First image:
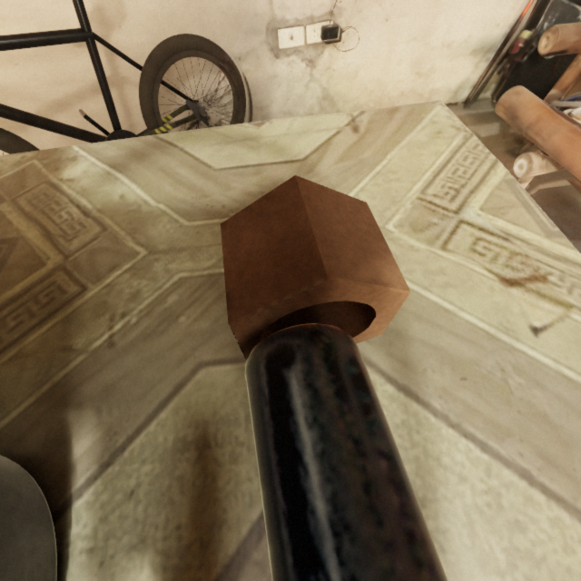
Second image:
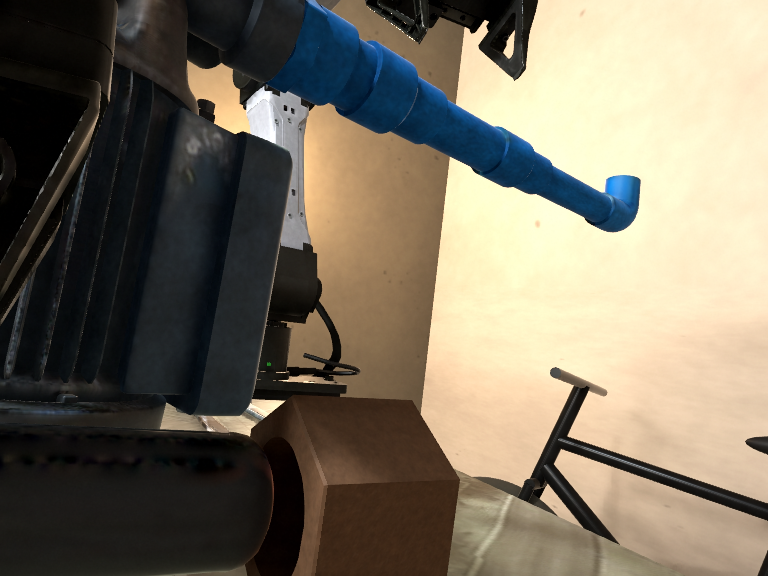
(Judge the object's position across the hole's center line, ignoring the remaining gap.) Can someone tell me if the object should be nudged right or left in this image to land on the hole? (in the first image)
It should be nudged right.
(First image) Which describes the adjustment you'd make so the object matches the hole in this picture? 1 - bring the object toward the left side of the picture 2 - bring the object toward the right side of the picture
2
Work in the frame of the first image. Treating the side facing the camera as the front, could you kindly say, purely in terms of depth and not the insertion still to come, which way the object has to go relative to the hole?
Toward the back
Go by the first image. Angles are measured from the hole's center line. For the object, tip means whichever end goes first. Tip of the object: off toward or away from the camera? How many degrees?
Away, 2°
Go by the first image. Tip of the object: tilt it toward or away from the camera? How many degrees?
Toward, 2°
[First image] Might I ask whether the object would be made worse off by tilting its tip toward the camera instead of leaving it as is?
No
